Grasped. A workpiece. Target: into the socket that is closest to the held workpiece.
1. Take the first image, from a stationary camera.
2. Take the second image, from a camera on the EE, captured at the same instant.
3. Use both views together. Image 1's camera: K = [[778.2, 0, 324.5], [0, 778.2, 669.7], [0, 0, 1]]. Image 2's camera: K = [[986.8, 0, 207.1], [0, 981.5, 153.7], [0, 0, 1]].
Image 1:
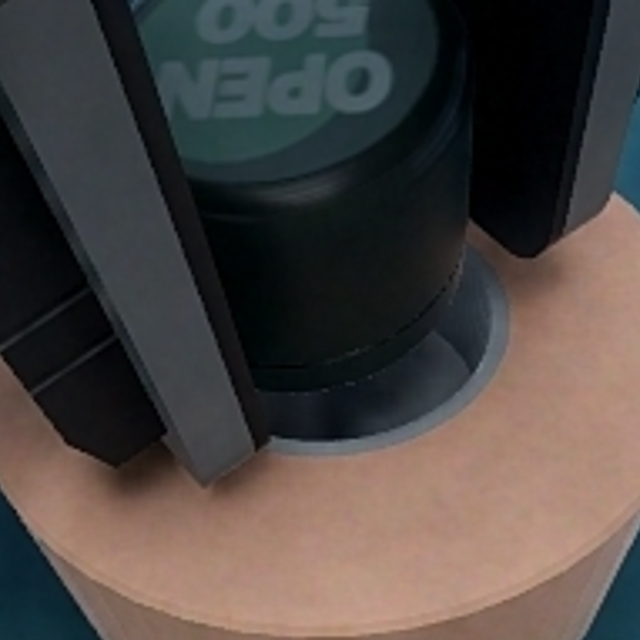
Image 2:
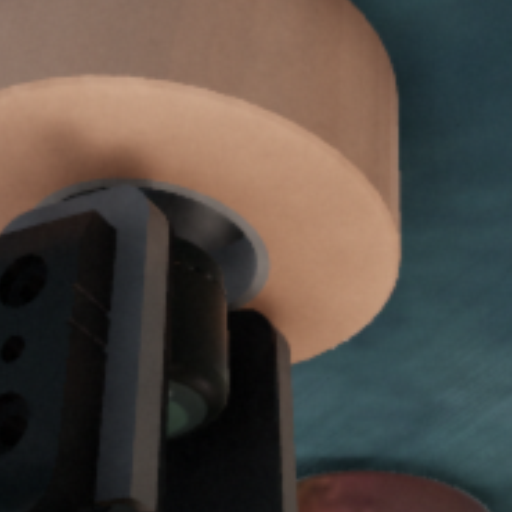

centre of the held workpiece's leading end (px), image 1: (305, 264)
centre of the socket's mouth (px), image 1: (328, 317)
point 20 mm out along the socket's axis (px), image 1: (314, 90)
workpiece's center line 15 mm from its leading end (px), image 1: (279, 108)
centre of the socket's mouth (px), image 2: (146, 256)
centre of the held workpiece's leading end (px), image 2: (118, 281)
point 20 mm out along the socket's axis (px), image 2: (121, 385)
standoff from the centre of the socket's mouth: 3.5 mm
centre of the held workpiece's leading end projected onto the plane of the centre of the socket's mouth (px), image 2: (122, 260)
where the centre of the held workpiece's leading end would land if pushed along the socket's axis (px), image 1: (308, 296)
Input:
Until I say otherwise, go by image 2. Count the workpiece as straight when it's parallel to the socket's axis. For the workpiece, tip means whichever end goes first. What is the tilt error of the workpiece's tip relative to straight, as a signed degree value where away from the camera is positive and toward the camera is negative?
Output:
-3.1°
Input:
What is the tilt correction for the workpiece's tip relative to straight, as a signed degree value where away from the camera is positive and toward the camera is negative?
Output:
+3.1°
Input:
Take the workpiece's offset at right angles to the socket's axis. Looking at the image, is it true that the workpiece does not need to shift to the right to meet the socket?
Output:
No
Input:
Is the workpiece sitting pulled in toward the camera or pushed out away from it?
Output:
Pushed out away from the camera, 2.1 mm.
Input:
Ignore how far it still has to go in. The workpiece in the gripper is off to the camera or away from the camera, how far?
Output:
Away from the camera, 2.1 mm.
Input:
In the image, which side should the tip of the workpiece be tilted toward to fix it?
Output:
Right
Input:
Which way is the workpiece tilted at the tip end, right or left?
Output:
Left
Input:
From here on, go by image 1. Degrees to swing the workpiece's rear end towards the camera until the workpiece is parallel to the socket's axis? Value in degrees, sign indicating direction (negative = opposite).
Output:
-7.7
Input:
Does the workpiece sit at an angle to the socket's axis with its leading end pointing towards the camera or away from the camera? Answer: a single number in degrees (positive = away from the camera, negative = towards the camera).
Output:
+7.7
